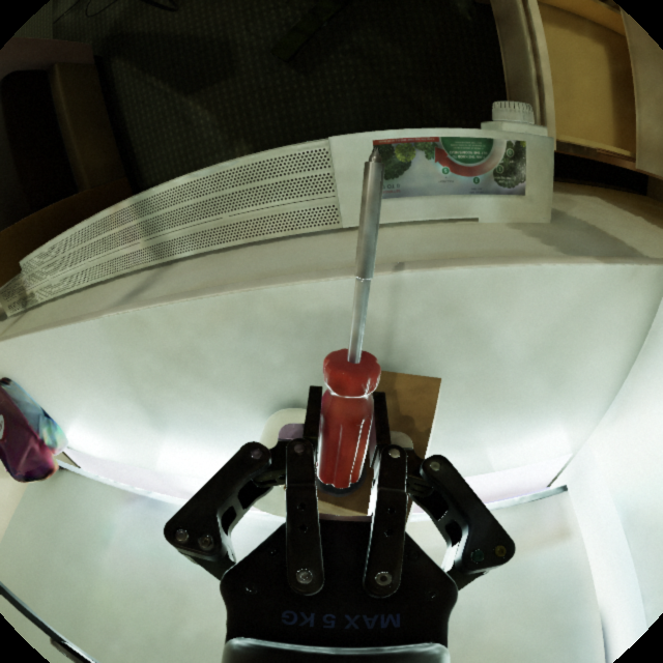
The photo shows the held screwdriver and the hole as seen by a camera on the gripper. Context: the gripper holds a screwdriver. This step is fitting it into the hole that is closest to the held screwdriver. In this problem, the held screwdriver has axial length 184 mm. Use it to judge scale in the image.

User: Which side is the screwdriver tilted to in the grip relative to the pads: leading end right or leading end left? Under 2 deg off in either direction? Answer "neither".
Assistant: neither
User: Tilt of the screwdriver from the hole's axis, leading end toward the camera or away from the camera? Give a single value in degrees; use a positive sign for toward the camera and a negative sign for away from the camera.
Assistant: +5
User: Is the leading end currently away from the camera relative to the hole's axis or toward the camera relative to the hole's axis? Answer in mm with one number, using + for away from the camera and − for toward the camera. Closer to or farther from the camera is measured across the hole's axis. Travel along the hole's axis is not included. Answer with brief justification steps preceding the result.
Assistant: Leading end at (338,472), hole at (339,472)
Gap along the axis ≈ 4.0 mm
Pushed straight in, it lands at (339,475)
Its miss has a component of 2.3 px toward the camera
Scale that way ≈ 1.27 px/mm
Offset = 2.3 / 1.27 = 1.8 mm
So: -1.8
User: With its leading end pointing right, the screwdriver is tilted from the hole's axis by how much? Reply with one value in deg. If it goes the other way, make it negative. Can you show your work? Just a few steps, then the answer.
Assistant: Leading end at (338,472)
50 mm back along its center line: (346,417)
If it were straight, that would be at (323,429)
The difference has a component of 25.6 px right
At about 1.86 px/mm, that's 25.6 / 1.86 = 13.8 mm
Its tail end leans asin(13.8 / 50) = 16° that way, so its leading end points left
So: -16
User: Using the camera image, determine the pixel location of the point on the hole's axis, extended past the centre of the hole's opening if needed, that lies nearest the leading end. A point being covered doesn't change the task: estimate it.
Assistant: (338,470)
